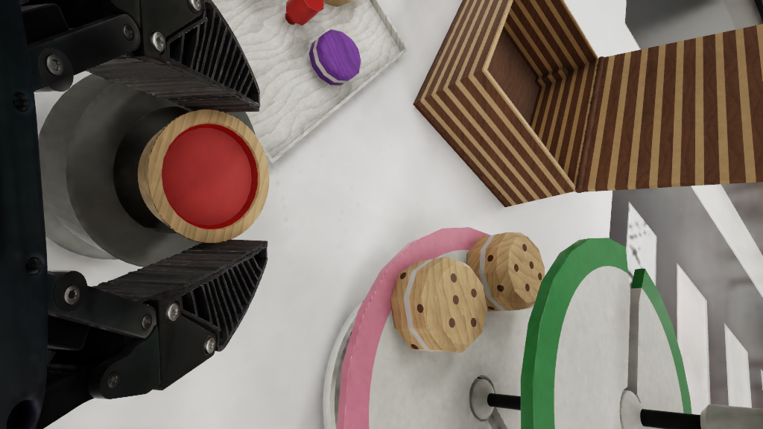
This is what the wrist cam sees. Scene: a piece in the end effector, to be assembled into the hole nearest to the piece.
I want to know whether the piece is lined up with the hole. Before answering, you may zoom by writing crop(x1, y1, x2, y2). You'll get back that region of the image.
crop(70, 20, 290, 240)
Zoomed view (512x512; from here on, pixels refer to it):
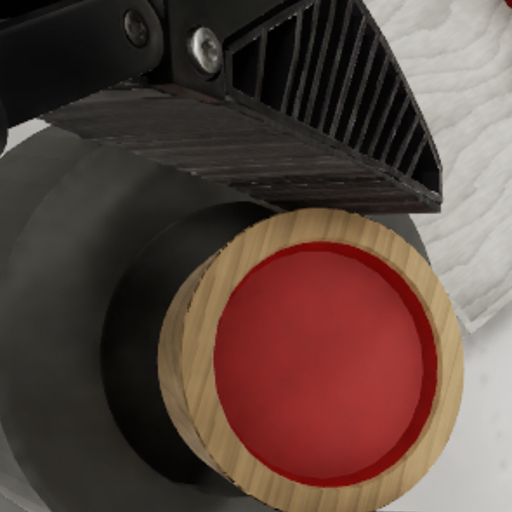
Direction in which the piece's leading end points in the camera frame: [-0.77, -0.05, 0.64]
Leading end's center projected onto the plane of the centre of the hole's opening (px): (255, 357)
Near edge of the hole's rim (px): (106, 312)
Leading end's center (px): (285, 366)
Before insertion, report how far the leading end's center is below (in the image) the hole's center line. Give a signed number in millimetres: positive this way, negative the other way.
+0.9
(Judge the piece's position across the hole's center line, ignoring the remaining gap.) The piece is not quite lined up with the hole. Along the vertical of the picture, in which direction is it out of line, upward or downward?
Downward
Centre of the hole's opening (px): (255, 352)
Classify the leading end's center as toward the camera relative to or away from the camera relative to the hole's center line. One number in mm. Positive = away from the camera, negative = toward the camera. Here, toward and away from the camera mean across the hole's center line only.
+0.4
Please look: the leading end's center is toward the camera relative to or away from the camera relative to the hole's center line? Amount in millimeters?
0.4 mm away
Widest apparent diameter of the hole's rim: 298 px
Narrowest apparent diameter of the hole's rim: 276 px
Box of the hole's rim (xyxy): [100, 201, 380, 496]
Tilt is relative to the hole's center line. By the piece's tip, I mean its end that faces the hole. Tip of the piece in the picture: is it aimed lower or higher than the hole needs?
lower
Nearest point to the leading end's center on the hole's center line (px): (285, 360)
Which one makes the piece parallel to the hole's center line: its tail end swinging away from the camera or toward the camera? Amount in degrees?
6° away
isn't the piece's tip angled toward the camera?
no
